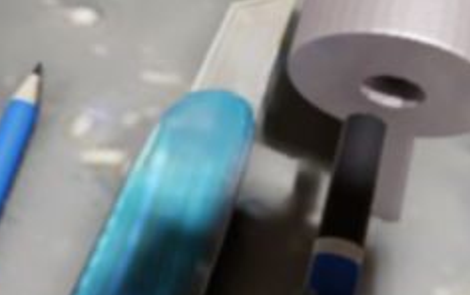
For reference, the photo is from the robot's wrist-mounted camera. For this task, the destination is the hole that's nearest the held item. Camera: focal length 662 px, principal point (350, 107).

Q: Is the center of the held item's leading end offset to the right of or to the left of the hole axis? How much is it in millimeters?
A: 3.2 mm left
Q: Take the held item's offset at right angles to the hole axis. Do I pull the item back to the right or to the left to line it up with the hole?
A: right
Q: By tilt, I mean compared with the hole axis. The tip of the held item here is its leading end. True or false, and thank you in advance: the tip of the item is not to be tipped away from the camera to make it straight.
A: True
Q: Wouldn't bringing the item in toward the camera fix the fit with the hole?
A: Yes
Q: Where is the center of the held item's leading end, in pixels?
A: (367, 118)
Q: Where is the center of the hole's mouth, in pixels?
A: (392, 92)
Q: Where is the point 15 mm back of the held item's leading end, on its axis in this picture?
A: (350, 197)
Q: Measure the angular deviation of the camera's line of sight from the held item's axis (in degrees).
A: 58
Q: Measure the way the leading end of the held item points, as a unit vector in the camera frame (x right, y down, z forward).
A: [0.20, -0.82, 0.53]
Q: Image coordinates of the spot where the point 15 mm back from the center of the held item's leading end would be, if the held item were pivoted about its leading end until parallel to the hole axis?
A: (349, 201)
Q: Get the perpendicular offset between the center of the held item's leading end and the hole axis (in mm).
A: 7.3
